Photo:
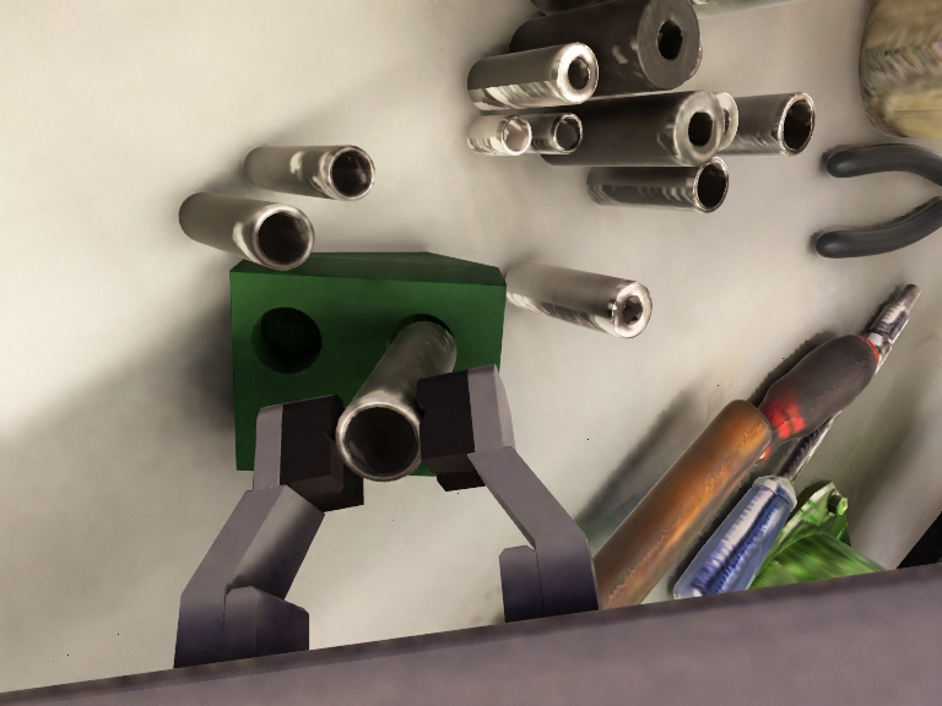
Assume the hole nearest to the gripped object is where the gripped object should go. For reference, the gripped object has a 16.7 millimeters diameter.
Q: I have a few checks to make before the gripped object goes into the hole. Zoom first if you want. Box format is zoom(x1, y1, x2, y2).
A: zoom(300, 210, 550, 460)
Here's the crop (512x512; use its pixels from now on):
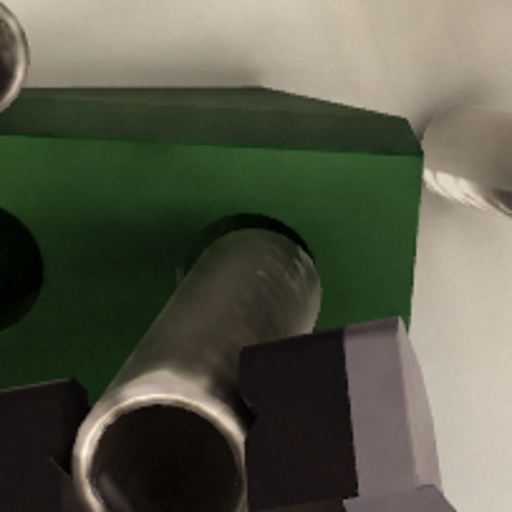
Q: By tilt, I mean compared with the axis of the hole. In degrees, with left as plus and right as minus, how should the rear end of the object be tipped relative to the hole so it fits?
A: -8°
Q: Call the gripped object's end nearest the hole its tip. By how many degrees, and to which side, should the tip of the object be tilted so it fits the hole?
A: 8° to the left
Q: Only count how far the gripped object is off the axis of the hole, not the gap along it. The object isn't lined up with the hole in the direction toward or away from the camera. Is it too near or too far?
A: Too near
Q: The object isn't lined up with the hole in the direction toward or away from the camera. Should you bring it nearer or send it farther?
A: Farther
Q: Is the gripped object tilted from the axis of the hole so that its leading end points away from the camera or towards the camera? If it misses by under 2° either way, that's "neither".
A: away
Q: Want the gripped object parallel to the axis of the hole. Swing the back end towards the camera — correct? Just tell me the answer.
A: no
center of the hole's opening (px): [247, 281]
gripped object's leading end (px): [256, 290]
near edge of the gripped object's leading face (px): [256, 226]
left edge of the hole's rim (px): [176, 281]
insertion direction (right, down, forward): [-0.06, -0.31, 0.95]
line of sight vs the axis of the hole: 17°
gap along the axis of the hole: 10 mm
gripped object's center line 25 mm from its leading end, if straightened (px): [257, 358]
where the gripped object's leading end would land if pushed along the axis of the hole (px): [256, 267]
